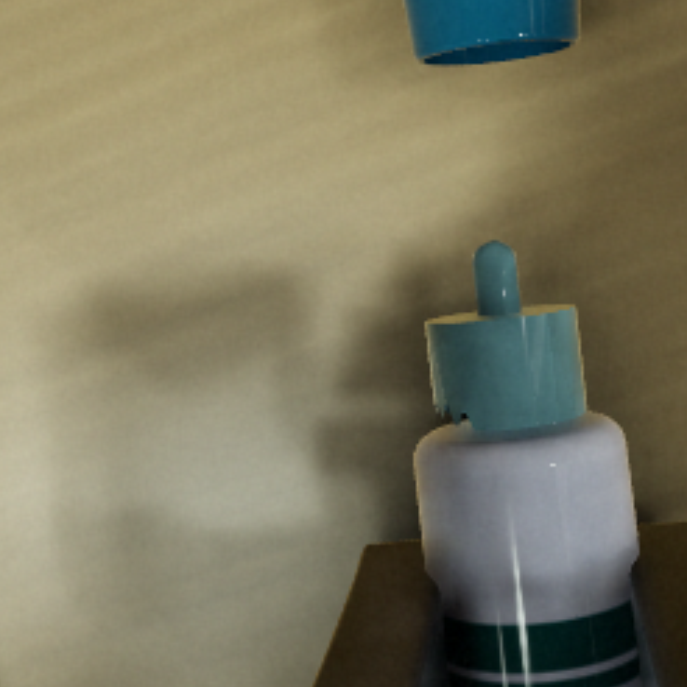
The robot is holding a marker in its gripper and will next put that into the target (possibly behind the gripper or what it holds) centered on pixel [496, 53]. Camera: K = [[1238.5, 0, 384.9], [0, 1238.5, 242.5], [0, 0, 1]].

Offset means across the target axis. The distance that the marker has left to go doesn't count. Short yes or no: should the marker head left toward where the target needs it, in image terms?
No
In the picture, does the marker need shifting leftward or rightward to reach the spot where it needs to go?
It needs shifting rightward.
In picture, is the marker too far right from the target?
No
